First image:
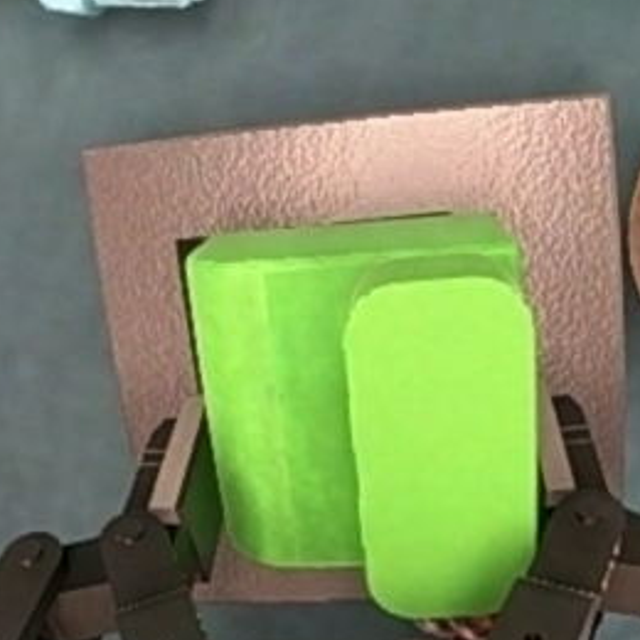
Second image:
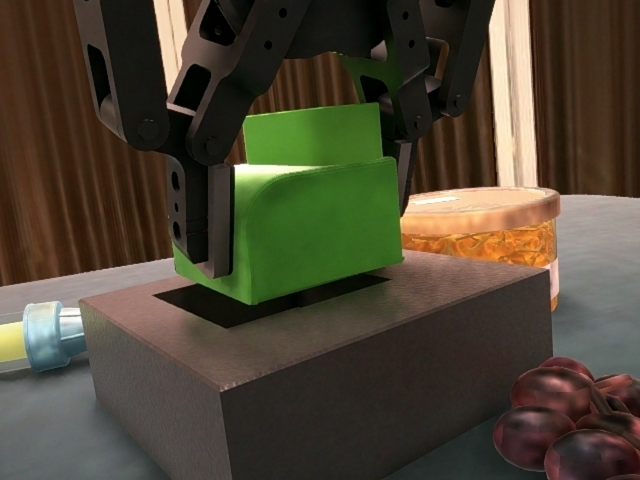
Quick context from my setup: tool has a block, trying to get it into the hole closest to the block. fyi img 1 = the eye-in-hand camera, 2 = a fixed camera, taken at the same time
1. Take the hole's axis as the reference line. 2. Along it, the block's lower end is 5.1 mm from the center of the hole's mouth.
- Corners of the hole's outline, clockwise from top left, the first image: (174, 239), (452, 210), (472, 473), (215, 490)
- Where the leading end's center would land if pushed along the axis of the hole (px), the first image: (366, 352)
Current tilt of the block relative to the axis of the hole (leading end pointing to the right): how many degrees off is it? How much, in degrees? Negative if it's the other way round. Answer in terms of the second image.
-1
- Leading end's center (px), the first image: (365, 358)
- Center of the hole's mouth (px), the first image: (326, 361)
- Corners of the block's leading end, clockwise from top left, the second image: (175, 273), (308, 241), (405, 262), (251, 306)
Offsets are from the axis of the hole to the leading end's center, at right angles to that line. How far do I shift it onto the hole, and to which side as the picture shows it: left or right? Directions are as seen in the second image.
8 mm to the left
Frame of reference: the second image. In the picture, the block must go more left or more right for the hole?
More left
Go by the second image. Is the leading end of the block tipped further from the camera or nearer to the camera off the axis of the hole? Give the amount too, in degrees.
Further, 2°
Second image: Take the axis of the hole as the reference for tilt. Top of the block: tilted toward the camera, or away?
Toward
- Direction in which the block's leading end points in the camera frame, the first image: [0.06, -0.19, 0.98]
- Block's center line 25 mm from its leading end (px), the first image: (358, 399)
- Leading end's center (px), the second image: (285, 267)
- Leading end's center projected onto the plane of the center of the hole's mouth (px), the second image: (287, 281)
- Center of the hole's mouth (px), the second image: (267, 287)
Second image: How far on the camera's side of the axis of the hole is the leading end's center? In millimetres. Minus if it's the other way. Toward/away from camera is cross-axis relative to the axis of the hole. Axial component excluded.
-6
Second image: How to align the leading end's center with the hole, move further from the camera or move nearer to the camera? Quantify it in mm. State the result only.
Nearer, 6 mm
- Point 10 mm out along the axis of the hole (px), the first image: (321, 374)
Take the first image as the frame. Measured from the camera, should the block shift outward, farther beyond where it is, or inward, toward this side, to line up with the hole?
Outward
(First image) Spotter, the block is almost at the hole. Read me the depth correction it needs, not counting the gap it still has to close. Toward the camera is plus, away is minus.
-5 mm
